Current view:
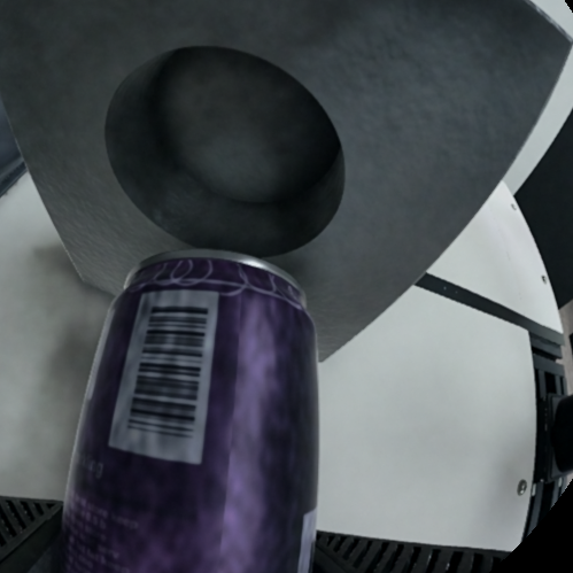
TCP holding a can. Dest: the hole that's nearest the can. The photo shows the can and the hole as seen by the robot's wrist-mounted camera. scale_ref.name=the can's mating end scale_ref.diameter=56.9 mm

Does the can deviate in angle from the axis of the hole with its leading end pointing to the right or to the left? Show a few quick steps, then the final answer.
Leading end at (214, 302)
50 mm back along its center line: (194, 480)
If it were straight, that would be at (148, 468)
The difference has a component of 45.1 px to the right
At about 4.16 px/mm, that's 45.1 / 4.16 = 10.8 mm
Its back end leans asin(10.8 / 50) = 12° that way, so its leading end points to the left
Final answer: Left
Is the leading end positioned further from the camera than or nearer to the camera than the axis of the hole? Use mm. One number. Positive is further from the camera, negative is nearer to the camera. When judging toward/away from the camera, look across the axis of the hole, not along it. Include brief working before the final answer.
Leading end at (214, 302), hole at (212, 174)
Gap along the axis ≈ 13.6 mm
Pushed straight in, it lands at (228, 266)
Its miss has a component of 76.8 px further from the camera
Scale that way ≈ 2.37 px/mm
Offset = 76.8 / 2.37 = 32.4 mm
Final answer: 32.4
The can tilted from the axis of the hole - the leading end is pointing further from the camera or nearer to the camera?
Further
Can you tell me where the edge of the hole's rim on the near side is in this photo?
(254, 55)
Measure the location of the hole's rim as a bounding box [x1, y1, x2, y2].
[104, 46, 345, 258]
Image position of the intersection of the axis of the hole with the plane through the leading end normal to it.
(190, 213)
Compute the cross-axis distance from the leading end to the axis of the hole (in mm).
35.3
